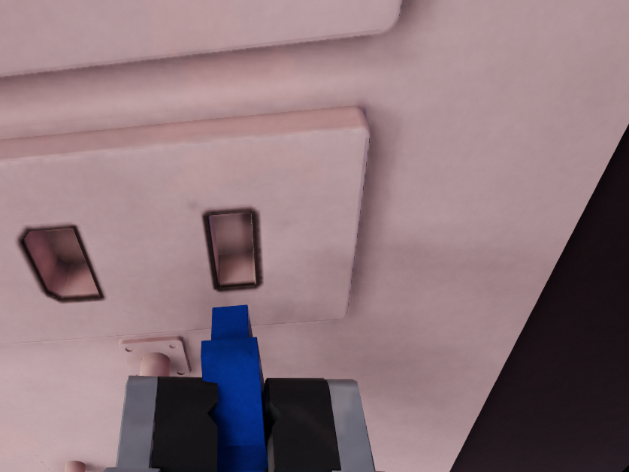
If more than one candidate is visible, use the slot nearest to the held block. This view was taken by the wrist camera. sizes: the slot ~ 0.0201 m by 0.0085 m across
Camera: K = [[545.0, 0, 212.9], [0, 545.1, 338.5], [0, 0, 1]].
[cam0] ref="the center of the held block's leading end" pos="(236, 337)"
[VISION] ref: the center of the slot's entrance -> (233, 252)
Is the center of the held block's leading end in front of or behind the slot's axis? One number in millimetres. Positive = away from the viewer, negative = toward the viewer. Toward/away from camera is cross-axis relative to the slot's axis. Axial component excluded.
3.0
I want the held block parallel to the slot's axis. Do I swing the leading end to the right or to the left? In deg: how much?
1° left
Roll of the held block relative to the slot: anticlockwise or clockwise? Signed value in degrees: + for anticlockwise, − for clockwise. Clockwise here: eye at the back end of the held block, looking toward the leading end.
3
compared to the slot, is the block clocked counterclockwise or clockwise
counterclockwise
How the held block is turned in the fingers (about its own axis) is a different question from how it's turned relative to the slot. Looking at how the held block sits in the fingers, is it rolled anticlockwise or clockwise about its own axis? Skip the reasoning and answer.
anticlockwise
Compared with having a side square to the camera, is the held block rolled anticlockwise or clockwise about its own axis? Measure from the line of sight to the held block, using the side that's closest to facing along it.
anticlockwise
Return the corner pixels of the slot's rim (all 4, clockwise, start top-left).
(207, 216), (251, 212), (256, 285), (218, 288)
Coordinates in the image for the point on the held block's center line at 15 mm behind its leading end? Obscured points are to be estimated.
(237, 404)
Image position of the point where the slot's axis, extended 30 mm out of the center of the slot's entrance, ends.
(238, 368)
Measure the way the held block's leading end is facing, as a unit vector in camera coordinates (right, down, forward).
[0.01, -0.77, 0.64]
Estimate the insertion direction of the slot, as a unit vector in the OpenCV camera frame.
[0.00, -0.77, 0.63]
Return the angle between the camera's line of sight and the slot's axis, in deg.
42
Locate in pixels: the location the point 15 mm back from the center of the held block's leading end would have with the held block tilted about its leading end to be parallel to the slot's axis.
(238, 404)
